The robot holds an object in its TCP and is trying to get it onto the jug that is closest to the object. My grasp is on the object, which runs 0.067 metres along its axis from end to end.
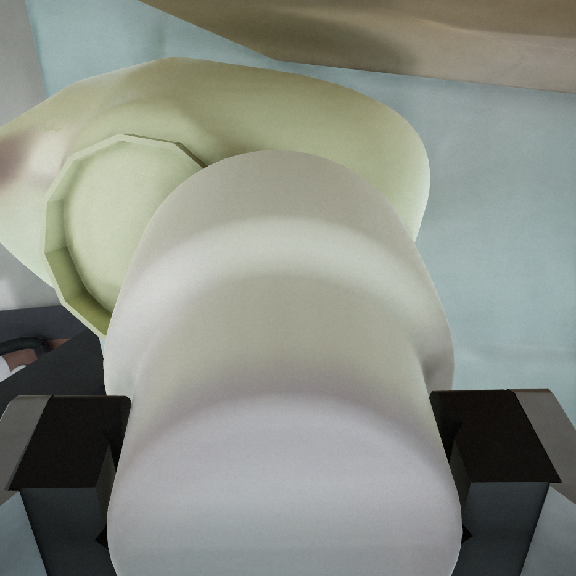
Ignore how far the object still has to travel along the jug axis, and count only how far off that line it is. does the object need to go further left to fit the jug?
yes

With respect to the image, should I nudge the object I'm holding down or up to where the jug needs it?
up

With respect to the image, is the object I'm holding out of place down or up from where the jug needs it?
down

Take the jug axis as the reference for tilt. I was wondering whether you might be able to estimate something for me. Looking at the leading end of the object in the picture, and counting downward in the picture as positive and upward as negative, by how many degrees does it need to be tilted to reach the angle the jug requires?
+10°

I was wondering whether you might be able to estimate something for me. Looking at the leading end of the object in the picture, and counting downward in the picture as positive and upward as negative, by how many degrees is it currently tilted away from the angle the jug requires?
-10°

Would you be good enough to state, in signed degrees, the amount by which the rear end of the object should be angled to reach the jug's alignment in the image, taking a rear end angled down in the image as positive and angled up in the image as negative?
-10°

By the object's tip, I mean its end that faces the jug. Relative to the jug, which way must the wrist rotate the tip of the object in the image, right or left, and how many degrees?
Right, 13 degrees

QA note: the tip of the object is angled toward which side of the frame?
Left

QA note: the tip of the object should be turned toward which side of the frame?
Right
